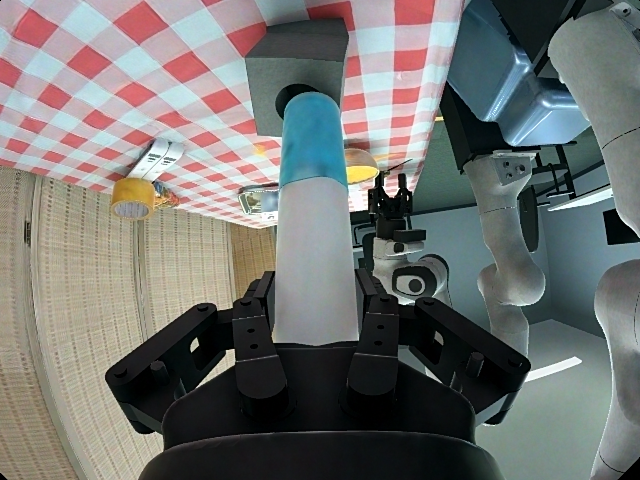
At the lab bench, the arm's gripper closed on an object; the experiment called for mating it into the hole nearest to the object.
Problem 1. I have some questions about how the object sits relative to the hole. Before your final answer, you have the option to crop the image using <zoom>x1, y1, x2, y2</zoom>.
<zoom>100, 0, 440, 340</zoom>
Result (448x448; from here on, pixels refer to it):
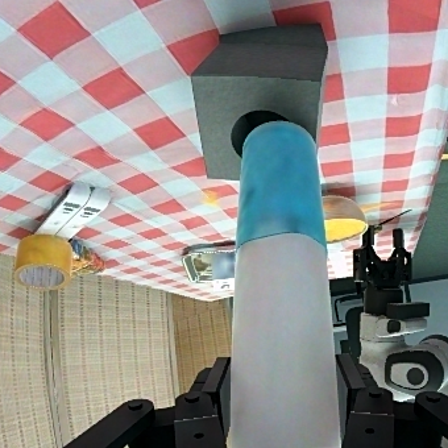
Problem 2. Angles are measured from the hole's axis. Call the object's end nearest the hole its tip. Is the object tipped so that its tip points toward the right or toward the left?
Its tip points toward the left.
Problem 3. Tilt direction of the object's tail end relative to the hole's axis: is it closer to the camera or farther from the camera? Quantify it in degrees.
1.0 degrees farther
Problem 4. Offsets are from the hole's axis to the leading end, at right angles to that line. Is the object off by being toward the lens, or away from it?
Toward the lens, 3.0 mm.
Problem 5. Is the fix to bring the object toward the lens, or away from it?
Away from the lens, 3.0 mm.
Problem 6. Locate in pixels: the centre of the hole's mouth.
(265, 140)
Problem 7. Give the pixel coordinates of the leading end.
(279, 147)
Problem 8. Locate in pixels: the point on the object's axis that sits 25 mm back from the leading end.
(279, 173)
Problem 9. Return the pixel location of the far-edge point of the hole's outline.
(257, 166)
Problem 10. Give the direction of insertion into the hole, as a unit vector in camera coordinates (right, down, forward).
[0.15, -0.87, 0.47]
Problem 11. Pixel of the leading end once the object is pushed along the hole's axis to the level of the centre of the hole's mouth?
(280, 141)
